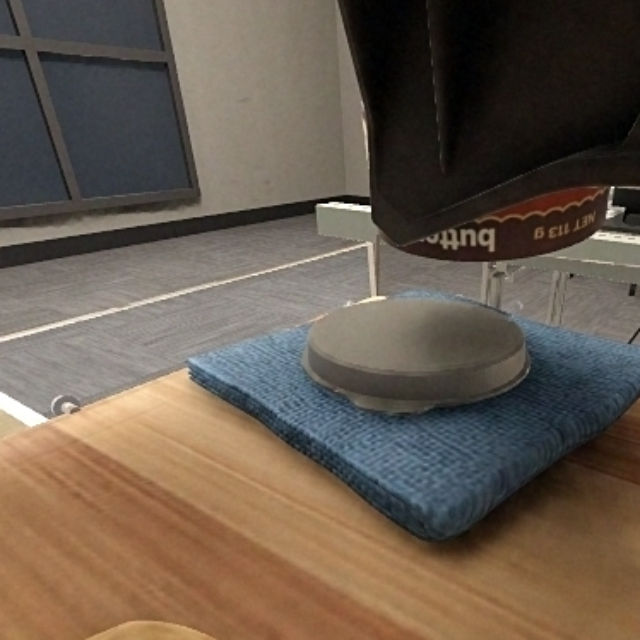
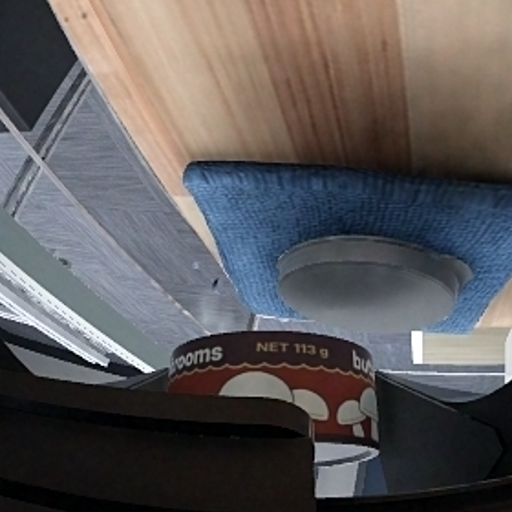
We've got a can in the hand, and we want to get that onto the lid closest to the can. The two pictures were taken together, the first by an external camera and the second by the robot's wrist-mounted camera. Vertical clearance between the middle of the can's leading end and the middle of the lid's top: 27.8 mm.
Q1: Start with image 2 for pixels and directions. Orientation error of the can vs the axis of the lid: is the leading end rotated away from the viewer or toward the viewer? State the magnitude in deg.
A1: 4° away
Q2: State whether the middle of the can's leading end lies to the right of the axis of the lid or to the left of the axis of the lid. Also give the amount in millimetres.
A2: 27.4 mm left
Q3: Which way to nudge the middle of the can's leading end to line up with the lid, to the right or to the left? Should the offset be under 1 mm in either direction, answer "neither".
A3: right
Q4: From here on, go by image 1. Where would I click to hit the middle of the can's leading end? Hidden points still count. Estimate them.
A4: (488, 214)
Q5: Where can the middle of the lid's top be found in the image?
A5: (416, 328)
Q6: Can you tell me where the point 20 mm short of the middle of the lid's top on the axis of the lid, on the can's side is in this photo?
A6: (417, 256)
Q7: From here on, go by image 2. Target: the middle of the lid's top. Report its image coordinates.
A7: (365, 304)
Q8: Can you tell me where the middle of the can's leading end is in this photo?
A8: (271, 367)
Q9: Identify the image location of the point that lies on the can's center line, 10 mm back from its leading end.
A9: (271, 396)
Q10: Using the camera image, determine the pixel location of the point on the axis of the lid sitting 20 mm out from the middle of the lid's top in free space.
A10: (358, 358)
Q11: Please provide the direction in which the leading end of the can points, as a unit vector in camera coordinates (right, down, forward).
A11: [0.00, -0.72, 0.70]
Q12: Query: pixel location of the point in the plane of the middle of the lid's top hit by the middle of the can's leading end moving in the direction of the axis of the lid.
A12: (287, 292)
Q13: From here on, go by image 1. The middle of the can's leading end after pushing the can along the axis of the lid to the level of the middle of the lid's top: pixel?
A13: (480, 309)
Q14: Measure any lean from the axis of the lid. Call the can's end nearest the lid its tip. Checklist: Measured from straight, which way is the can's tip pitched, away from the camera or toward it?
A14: The tip is pitched 10° away from the camera.
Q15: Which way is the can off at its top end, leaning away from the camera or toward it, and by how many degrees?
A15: Toward the camera, 10°
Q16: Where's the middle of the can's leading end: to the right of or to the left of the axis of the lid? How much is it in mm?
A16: 19.2 mm right
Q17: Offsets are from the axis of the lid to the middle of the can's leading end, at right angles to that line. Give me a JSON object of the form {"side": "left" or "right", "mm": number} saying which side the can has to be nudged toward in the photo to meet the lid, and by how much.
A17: {"side": "left", "mm": 19.2}
